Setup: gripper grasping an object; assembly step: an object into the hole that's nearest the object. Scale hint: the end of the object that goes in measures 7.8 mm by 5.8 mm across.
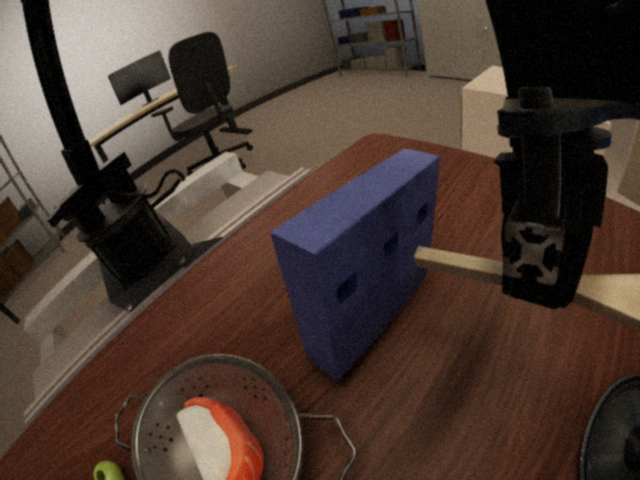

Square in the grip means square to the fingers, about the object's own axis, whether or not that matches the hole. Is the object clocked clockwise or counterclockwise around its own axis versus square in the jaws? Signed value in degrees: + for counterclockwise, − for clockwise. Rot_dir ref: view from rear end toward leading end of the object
11

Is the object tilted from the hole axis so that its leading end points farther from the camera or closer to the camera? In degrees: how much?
9 degrees farther

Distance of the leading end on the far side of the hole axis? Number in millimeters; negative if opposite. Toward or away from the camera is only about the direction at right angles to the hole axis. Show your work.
Leading end at (415, 255), hole at (391, 245)
Gap along the axis ≈ 12.8 mm
Pushed straight in, it lands at (391, 245)
Its miss has a component of 0.1 px closer to the camera
Scale that way ≈ 0.86 px/mm
Offset = 0.1 / 0.86 = 0.1 mm
So: -0.1

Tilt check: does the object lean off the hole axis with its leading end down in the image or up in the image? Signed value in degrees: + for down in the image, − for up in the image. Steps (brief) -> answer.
Leading end at (415, 255)
50 mm back along its center line: (528, 276)
If it were straight, that would be at (521, 300)
The difference has a component of 24.0 px up in the image
At about 2.65 px/mm, that's 24.0 / 2.65 = 9.1 mm
Its rear end leans asin(9.1 / 50) = 10° that way, so its leading end points down in the image
So: 10
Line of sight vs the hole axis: 67 degrees
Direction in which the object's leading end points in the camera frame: [-0.68, -0.12, 0.72]
